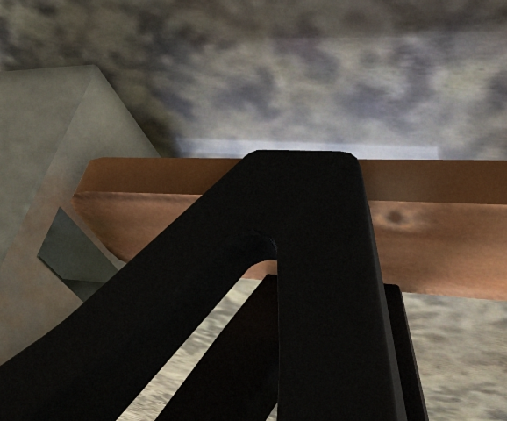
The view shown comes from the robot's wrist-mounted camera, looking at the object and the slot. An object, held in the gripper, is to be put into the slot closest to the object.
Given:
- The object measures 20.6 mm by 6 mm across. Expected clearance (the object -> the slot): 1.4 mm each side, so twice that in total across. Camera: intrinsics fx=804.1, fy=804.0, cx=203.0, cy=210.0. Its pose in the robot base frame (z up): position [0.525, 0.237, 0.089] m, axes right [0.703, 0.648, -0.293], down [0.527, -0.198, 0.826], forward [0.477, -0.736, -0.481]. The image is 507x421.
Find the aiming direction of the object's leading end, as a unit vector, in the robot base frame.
[-0.41, -0.91, -0.01]
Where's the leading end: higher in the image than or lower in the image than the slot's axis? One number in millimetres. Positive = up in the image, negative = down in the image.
8.8
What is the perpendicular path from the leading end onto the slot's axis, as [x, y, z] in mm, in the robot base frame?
[5.8, -2.5, 6.5]
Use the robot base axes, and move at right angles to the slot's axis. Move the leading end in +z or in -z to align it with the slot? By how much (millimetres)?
+z, 6.5 mm
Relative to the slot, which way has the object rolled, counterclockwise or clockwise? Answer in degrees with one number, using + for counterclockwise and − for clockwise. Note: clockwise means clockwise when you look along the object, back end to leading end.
-1
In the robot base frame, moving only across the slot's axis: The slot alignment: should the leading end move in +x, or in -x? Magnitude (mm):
+x, 5.8 mm
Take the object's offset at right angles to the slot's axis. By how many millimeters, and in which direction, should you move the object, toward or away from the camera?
2.2 mm away from the camera
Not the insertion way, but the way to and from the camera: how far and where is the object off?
2.2 mm too close to the camera
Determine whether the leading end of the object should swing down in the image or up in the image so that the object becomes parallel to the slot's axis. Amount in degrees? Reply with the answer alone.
down, 1°
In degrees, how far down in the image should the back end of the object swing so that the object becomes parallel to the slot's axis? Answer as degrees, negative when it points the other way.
-1
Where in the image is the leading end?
(99, 215)
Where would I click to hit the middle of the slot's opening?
(88, 271)
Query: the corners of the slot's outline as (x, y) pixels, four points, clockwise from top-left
(59, 206), (131, 284), (113, 331), (36, 256)
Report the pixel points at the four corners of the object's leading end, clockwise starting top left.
(79, 164), (131, 230), (118, 262), (63, 197)
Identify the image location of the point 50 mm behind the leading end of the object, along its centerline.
(433, 231)
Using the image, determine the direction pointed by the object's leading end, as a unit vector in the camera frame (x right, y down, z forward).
[-0.88, -0.04, 0.48]
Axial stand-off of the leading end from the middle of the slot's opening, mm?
3.2 mm
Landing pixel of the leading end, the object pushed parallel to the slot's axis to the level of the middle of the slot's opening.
(83, 214)
